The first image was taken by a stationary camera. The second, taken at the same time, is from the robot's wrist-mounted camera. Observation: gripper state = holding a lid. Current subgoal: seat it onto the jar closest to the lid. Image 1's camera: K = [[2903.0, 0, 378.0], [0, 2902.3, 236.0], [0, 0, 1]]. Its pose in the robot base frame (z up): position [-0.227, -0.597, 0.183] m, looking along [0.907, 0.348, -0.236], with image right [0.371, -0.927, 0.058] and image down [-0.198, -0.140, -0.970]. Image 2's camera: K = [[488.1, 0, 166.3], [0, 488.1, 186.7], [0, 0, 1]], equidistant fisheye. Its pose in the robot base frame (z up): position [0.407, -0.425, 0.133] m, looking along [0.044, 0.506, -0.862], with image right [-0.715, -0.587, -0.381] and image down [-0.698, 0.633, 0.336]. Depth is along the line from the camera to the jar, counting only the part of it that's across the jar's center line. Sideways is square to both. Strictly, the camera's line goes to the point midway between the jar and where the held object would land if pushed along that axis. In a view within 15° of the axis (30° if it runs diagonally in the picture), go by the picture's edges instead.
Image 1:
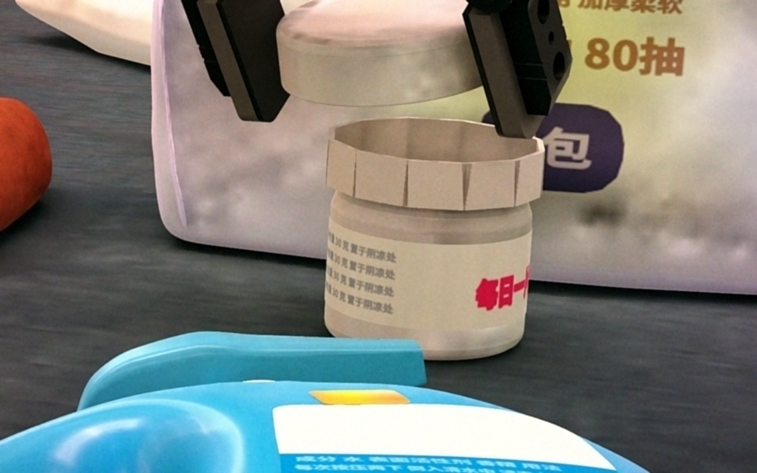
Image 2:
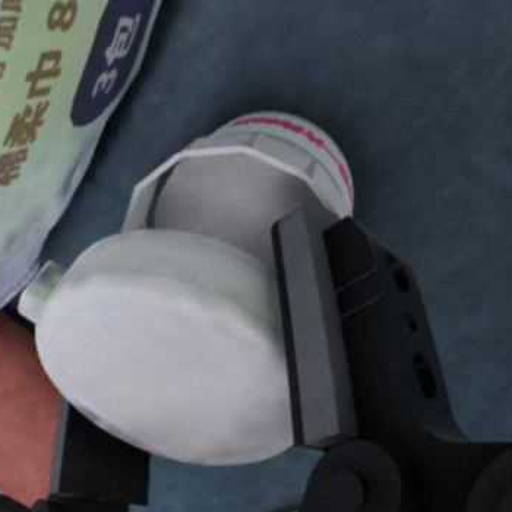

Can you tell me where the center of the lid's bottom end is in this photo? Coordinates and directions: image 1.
x=395, y=72
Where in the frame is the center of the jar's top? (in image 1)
x=435, y=139
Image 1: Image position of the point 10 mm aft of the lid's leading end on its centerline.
x=391, y=30
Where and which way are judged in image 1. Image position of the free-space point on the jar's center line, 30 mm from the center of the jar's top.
x=444, y=11
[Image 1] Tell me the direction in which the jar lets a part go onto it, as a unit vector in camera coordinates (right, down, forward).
[-0.06, 0.97, 0.24]
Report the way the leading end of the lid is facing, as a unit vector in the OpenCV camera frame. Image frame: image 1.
[0.10, 0.94, 0.34]
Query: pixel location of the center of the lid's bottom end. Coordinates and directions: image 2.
x=187, y=338
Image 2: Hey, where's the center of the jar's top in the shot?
x=230, y=264
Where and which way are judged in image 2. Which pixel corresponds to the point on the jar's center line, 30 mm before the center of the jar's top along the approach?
x=178, y=352
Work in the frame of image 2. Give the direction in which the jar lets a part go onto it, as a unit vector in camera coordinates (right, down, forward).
[0.38, -0.34, 0.86]
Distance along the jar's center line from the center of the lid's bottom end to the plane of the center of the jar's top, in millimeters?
15.1 mm
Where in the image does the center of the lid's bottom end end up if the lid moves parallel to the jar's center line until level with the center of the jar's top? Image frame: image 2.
x=211, y=298
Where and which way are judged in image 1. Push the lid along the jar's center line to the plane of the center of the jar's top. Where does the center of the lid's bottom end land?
x=391, y=136
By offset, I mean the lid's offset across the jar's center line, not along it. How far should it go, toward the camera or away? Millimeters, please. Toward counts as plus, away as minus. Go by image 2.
+10.3 mm
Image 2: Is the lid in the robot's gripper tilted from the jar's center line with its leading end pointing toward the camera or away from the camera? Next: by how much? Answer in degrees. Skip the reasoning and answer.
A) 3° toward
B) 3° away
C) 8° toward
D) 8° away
C
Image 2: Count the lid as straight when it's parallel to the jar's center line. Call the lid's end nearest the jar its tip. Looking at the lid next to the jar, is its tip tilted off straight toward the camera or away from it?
Its tip is tilted off toward the camera.
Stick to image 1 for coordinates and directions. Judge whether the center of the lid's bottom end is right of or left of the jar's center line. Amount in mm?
left, 10.3 mm
